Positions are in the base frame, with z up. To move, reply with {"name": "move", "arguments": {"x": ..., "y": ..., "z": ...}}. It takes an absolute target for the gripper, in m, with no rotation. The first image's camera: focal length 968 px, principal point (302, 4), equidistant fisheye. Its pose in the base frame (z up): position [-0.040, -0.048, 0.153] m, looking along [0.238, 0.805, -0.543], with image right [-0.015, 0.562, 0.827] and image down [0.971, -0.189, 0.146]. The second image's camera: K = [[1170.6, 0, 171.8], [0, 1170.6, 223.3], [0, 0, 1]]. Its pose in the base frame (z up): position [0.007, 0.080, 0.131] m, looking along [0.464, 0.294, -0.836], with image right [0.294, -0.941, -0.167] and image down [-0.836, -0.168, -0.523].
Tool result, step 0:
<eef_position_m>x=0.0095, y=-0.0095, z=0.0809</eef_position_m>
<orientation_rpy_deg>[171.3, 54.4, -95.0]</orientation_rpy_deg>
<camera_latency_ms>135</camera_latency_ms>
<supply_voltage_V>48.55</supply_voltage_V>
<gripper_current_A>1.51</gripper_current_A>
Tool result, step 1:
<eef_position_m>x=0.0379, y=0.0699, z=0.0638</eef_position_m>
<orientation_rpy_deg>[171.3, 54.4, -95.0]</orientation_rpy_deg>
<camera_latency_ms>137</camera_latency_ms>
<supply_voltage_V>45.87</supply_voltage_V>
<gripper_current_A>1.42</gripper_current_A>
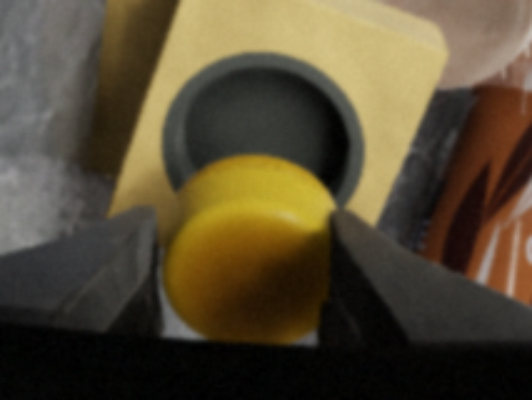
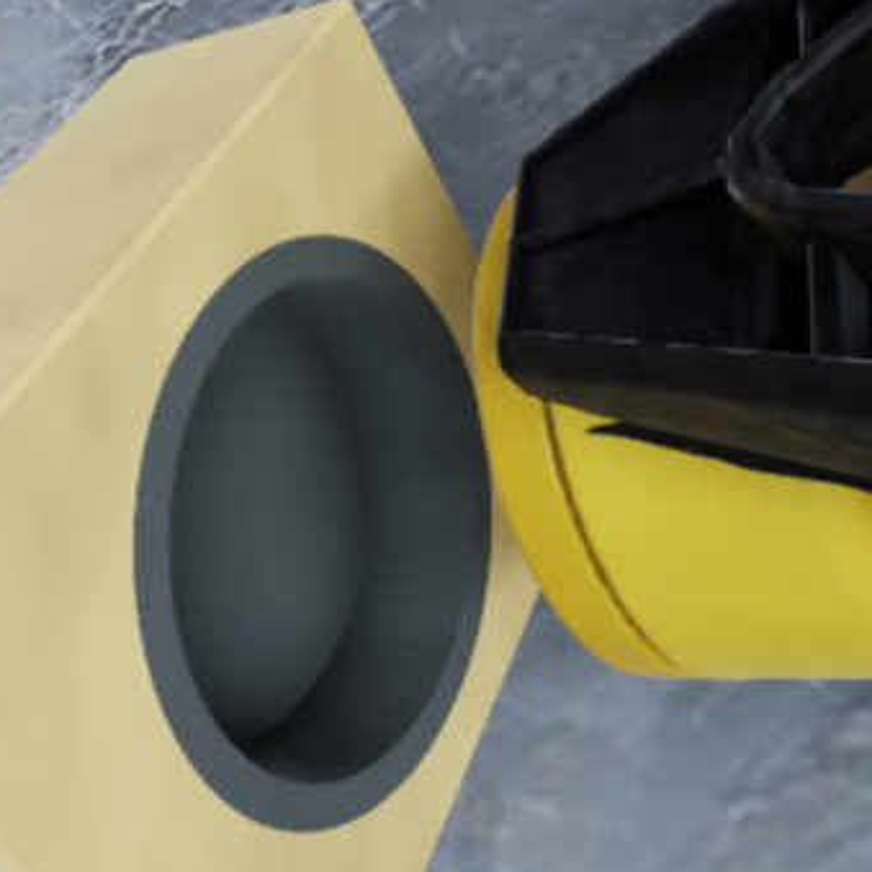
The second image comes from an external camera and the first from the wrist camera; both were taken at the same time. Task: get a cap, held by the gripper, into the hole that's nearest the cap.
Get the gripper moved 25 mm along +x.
{"name": "move", "arguments": {"x": 0.0629, "y": 0.0699, "z": 0.0638}}

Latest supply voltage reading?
45.87 V
